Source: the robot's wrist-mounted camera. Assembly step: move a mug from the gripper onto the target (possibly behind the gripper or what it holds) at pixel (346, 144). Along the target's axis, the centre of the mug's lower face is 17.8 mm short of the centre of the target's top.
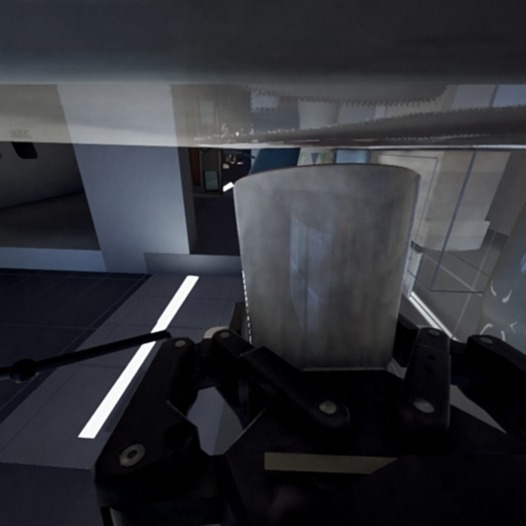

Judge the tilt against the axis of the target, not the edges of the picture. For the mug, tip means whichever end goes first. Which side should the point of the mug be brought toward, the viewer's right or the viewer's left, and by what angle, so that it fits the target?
The viewer's right, 5°

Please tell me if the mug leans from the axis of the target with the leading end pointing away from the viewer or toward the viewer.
Away

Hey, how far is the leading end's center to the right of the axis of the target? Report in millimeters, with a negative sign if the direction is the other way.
-10.4

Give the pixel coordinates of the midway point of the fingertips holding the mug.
[306, 308]

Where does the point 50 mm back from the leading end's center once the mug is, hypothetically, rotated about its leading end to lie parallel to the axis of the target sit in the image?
[311, 271]

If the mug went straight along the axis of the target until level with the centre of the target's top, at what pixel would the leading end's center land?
[324, 144]
